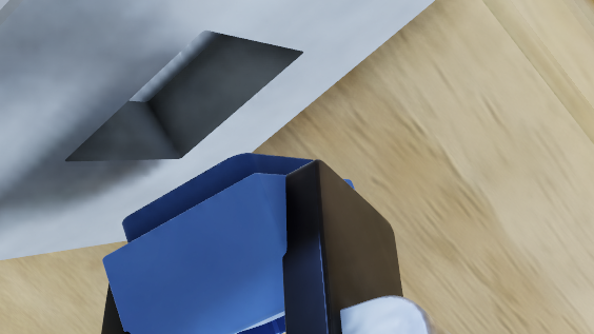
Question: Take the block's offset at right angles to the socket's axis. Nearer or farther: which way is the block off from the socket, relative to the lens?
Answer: Farther

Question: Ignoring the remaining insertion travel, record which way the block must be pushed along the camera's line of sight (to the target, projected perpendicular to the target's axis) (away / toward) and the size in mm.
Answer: Toward, 3.8 mm

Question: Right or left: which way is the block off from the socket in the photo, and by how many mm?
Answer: Left, 3.0 mm

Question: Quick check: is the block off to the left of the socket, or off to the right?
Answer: It's off to the left.

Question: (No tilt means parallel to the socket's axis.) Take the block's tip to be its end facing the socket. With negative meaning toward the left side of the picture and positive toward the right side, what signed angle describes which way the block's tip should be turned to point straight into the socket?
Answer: -10°

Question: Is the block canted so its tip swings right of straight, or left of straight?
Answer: Right
